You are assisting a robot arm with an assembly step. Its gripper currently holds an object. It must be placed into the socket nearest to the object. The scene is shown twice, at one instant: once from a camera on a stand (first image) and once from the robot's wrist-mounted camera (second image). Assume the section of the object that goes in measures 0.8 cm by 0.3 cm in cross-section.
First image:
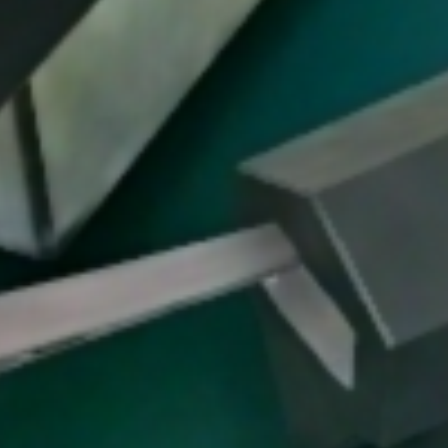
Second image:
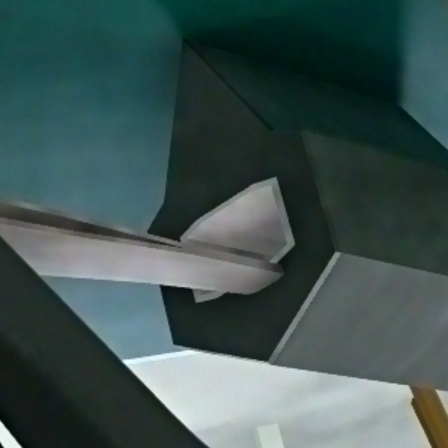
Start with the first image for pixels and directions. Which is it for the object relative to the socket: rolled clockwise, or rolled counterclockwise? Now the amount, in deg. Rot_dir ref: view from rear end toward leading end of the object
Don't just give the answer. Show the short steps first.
Across its leading end, its midline runs from [274, 226] to [300, 264]
Matched to the socket, that would run from [274, 225] to [300, 264]
So it's rolled about 2° counterclockwise
=> 2° counterclockwise

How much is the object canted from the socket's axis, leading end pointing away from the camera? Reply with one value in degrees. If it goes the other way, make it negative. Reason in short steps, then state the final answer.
If it were straight, the object would be seen about 69° from end-on
It's seen about 69° from end-on
Its rear end leans 69 - 69 = 0°
=> 0

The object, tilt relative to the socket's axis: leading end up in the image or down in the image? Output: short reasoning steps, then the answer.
Leading end at [287, 244]
20 mm back along its center line: [78, 308]
If it were straight, that would be at [87, 333]
The difference has a component of 26.9 px up in the image
At about 11.11 px/mm, that's 26.9 / 11.11 = 2.4 mm
Its rear end leans asin(2.4 / 20) = 7° that way, so its leading end points down in the image
=> Down

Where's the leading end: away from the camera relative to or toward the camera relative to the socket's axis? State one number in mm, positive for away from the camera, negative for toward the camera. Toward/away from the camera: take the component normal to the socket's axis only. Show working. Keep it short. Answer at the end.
The first image: leading end at [287, 244], socket at [305, 306]
The second image: leading end at [264, 279], socket at [235, 240]
Let g be the gap along the axis, d the offset away from the first image's camera, and s the offset downward in the first image
s ≈ -5.8 mm
In the first image it looks -0.9 mm out along the axis: 0.94 g + 0.35 d + 0.01 s = -0.9
In the second image it looks 3.4 mm across the axis (down is positive): -1.0 d - 0.03 s = 3.4
Solving: g = 0.3 mm, d = -3.2 mm
=> -3.2

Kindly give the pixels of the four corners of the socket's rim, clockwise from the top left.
[266, 228], [348, 325], [344, 384], [266, 288]

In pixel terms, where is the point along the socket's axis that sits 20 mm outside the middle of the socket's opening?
[109, 393]

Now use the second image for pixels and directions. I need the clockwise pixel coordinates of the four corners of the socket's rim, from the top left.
[185, 232], [269, 179], [288, 249], [202, 300]

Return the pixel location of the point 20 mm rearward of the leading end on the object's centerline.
[146, 260]

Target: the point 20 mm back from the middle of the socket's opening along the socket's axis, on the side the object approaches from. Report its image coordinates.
[103, 212]

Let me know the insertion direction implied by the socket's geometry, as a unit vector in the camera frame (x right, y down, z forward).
[0.77, 0.21, 0.61]

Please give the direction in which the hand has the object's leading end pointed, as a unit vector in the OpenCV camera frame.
[0.69, 0.18, 0.70]

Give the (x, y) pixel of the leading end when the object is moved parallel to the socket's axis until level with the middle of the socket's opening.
[266, 280]

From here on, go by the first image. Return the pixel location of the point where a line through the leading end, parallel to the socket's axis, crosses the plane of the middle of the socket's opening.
[290, 243]
